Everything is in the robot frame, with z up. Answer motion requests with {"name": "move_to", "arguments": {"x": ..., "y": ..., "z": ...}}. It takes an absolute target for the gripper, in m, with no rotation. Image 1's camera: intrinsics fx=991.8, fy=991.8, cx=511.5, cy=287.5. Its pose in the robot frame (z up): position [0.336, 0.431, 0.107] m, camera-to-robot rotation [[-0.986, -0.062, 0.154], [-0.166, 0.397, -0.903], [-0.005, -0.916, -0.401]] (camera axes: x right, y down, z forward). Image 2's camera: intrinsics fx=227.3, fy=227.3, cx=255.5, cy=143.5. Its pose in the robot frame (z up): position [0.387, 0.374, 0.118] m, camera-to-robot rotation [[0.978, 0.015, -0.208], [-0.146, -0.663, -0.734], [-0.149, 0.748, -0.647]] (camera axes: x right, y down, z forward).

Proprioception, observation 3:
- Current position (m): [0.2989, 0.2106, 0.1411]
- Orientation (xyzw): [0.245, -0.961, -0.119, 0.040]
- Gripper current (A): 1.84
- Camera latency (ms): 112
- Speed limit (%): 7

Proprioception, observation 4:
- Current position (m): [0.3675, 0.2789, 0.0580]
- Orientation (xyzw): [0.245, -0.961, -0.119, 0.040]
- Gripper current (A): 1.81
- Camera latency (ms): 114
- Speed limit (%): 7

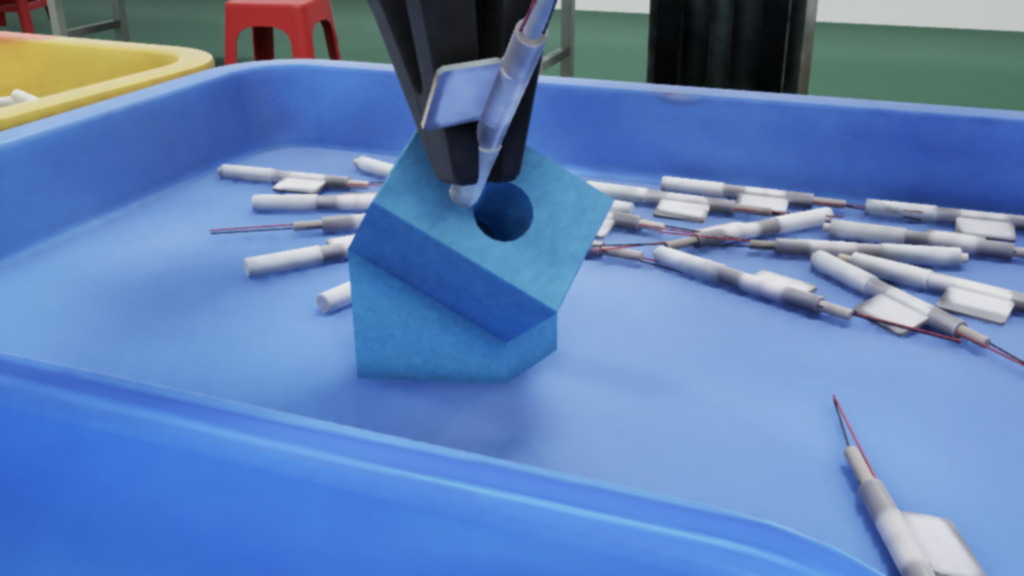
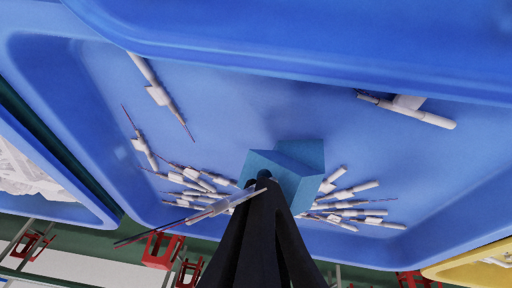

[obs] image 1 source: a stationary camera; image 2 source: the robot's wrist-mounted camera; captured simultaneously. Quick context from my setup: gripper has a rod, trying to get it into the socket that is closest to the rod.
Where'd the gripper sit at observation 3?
[0.2989, 0.2106, 0.1411]
